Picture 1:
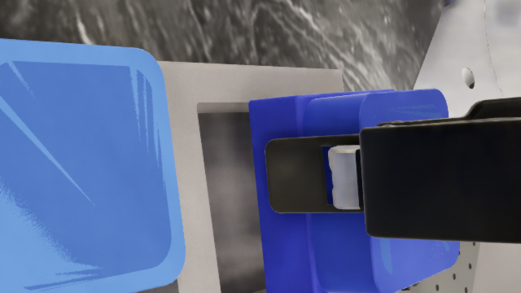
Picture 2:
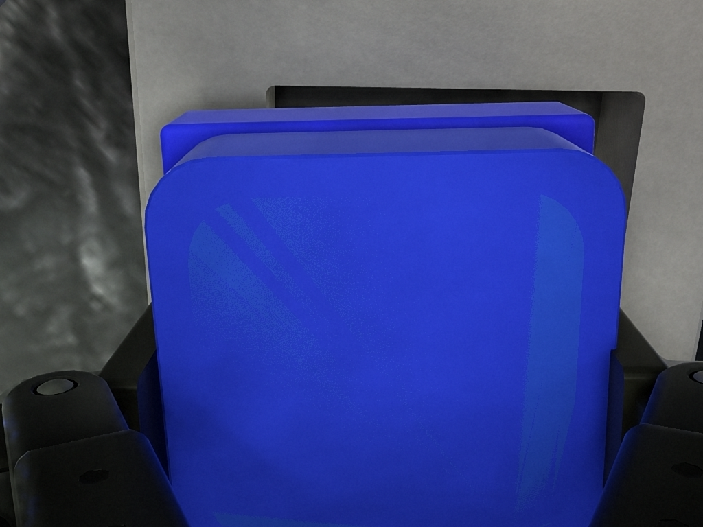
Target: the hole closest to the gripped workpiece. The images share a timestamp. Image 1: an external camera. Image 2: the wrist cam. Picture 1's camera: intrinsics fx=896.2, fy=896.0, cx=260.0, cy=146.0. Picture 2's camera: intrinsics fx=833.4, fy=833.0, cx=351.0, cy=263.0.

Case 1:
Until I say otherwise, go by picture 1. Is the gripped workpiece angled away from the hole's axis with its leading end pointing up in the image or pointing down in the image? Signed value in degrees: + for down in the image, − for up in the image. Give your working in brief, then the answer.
Leading end at (312, 189)
10 mm back along its center line: (337, 188)
If it were straight, that would be at (337, 185)
The difference has a component of 2.4 px down in the image
At about 3.01 px/mm, that's 2.4 / 3.01 = 0.8 mm
Its rear end leans asin(0.8 / 10) = 5° that way, so its leading end points up in the image
Final answer: -5

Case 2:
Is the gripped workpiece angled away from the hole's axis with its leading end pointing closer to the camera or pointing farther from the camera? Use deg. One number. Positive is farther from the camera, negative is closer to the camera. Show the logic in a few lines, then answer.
If it were straight, the gripped workpiece would be seen about 56° from end-on
It's seen about 57° from end-on
Its rear end leans 57 - 56 = 1° farther from the camera, so its leading end points closer to the camera
Final answer: -1

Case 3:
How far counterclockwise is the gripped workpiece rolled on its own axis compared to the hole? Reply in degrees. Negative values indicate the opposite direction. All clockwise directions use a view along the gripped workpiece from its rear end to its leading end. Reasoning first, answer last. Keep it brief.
Across its leading end, its midline runs from (303, 96) to (321, 281)
Matched to the hole, that would run from (306, 96) to (319, 282)
So it's rolled about 2° counterclockwise
Final answer: 2

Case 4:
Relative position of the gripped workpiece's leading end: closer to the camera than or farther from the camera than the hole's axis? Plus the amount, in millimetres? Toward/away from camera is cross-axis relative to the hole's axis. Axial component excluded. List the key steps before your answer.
Picture 1: leading end at (312, 189), hole at (273, 198)
Picture 2: leading end at (375, 287), hole at (445, 266)
Let g be the gap along the axis, d the offset away from picture 1's camera, and s the offset downward in picture 1
s ≈ -1.4 mm
In picture 1 it looks 13.7 mm out along the axis: 0.8 g + 0.6 d = 13.7
In picture 2 it looks -12.7 mm across the axis (right is positive): -0.93 d + 0.37 s = -12.7
Solving: g = 7.3 mm, d = 13.1 mm
Final answer: Farther, 13.1 mm
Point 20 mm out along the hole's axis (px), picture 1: (322, 192)
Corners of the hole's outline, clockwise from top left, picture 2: (265, 85), (647, 91), (597, 419), (271, 417)
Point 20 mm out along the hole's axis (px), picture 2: (461, 312)
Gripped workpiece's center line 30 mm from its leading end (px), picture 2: (384, 355)
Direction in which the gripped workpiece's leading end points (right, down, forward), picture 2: [-0.01, -0.29, 0.96]
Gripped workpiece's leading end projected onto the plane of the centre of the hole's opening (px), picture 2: (373, 271)
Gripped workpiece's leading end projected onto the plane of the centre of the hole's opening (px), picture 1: (295, 191)
